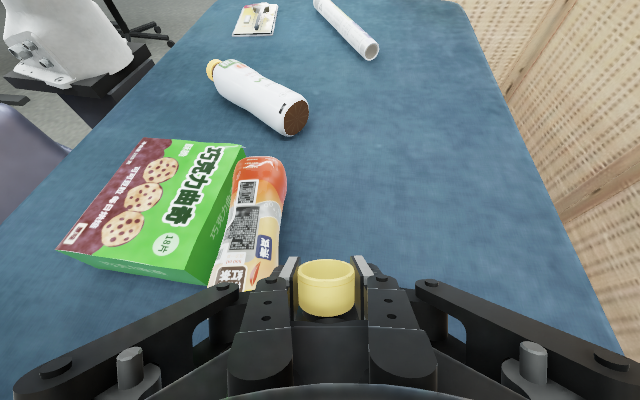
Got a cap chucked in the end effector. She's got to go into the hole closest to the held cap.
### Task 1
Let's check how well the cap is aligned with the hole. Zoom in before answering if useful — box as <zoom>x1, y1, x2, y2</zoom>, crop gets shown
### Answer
<zoom>220, 240, 360, 380</zoom>
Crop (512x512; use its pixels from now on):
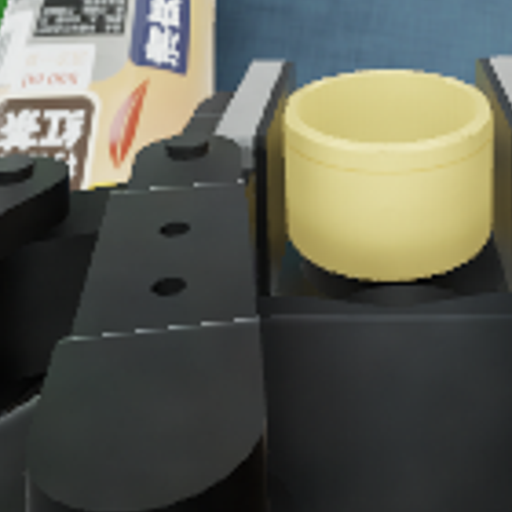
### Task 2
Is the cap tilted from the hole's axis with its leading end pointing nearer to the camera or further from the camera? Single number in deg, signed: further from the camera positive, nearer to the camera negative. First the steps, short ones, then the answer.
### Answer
If it were straight, the cap would be seen about 68° from end-on
It's seen about 62° from end-on
Its tail end leans 68 - 62 = 6° nearer to the camera, so its leading end points further from the camera
=> 6
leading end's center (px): (389, 226)
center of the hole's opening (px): (405, 259)
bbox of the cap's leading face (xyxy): [287, 179, 491, 285]
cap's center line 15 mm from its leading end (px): (387, 129)
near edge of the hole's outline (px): (407, 311)
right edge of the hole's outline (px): (509, 257)
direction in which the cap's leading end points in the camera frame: [0.02, 0.99, 0.10]
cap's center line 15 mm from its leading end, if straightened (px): (386, 125)
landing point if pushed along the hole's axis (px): (390, 264)
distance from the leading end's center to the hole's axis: 2.9 mm
